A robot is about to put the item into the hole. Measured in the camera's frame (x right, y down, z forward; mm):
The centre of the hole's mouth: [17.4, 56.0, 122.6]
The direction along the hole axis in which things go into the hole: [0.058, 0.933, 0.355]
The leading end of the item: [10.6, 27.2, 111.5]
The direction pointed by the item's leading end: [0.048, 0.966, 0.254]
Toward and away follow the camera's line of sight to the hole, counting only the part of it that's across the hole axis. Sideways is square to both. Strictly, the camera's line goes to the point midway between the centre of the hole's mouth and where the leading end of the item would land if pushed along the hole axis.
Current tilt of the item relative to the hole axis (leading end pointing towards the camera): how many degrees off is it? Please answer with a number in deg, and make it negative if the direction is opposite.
6.1
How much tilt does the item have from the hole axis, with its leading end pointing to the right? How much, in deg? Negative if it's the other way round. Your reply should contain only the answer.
0.0
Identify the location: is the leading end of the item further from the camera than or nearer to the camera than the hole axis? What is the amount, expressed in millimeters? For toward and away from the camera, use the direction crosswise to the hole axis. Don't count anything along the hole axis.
nearer, 1 mm
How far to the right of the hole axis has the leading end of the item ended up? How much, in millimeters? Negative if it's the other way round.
-5
